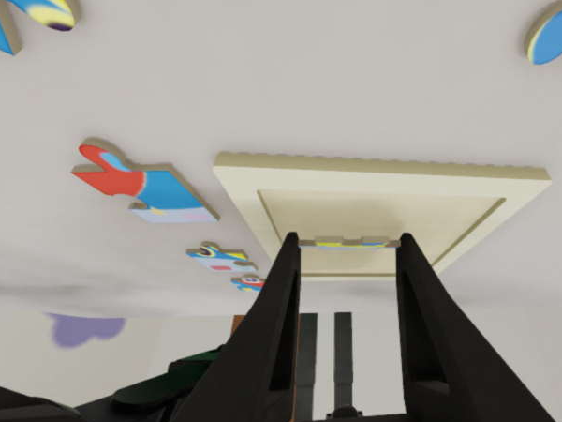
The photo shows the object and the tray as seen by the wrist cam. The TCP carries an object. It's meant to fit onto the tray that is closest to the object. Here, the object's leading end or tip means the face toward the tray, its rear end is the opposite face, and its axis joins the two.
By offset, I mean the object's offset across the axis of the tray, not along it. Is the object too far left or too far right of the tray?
left
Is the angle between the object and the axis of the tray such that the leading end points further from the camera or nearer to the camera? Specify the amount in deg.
nearer, 20°
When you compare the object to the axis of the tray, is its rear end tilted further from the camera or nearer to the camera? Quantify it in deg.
further, 20°
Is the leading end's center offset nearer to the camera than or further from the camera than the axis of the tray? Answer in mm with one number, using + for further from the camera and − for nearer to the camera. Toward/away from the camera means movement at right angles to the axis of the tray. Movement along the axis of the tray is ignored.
-15.3
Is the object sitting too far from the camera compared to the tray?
No
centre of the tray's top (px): (369, 244)
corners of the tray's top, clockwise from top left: (254, 181), (508, 191), (421, 273), (296, 273)
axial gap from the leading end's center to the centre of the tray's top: 5.4 mm
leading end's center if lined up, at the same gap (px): (370, 254)
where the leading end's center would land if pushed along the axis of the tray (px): (349, 230)
